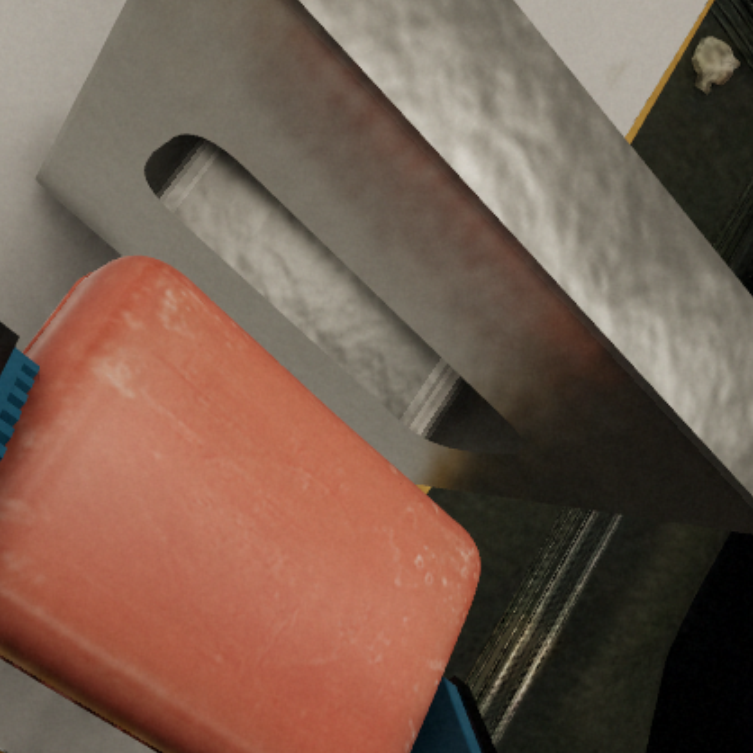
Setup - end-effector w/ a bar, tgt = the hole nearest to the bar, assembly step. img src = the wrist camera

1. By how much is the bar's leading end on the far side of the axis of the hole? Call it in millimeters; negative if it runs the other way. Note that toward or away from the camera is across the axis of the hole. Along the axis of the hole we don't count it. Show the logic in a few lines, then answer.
Leading end at x=297, y=413, hole at x=334, y=314
Gap along the axis ≈ 21.5 mm
Pushed straight in, it lands at x=370, y=309
Its miss has a component of 24.7 px closer to the camera
Scale that way ≈ 2.39 px/mm
Offset = 24.7 / 2.39 = 10.3 mm
=> -10.3
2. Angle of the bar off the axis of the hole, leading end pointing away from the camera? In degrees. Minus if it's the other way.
12
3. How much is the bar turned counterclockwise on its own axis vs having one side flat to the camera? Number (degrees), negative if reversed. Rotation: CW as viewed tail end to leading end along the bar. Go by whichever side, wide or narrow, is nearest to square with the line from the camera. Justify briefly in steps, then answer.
Across its leading end, its midline runs from x=124, y=261 to x=439, y=537
Square to the camera, that would run from x=102, y=306 to x=498, y=522
So it's rolled about 26° clockwise
=> -26
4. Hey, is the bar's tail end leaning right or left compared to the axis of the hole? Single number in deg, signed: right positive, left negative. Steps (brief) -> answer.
Leading end at x=297, y=413
50 mm back along its center line: x=139, y=698
If it were straight, that would be at x=111, y=678
The difference has a component of 31.3 px right
At about 7.0 px/mm, that's 31.3 / 7.0 = 4.5 mm
Its tail end leans asin(4.5 / 50) = 5° that way, so its leading end points left
=> 5
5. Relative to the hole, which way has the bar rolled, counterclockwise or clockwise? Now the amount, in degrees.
clockwise, 2°
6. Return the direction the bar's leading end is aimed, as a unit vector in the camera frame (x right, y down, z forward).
[0.47, -0.80, 0.37]
